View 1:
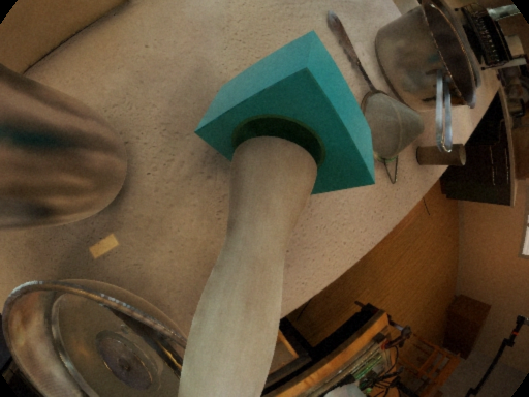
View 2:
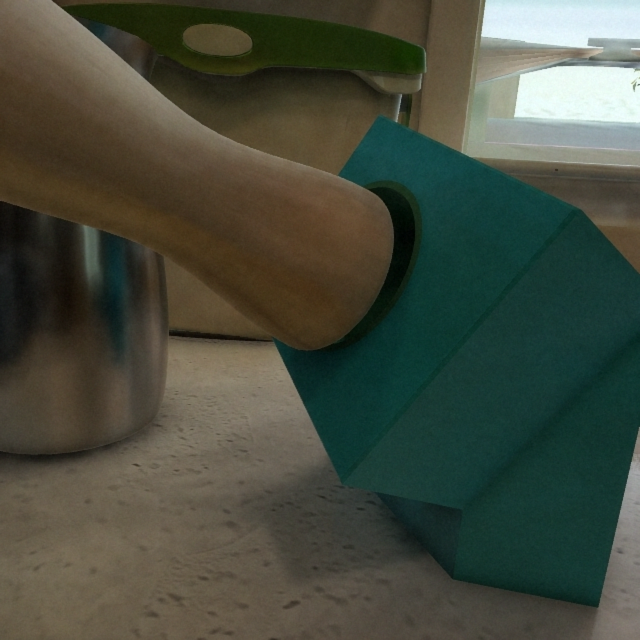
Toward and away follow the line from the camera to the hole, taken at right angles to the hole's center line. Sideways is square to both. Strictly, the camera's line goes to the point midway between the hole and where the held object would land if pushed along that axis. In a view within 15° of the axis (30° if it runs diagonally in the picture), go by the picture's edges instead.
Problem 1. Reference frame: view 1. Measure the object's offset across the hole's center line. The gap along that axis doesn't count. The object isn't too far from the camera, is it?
Yes, it is.
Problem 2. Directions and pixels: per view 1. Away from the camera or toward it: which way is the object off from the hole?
away
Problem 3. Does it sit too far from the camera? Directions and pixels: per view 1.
Yes.
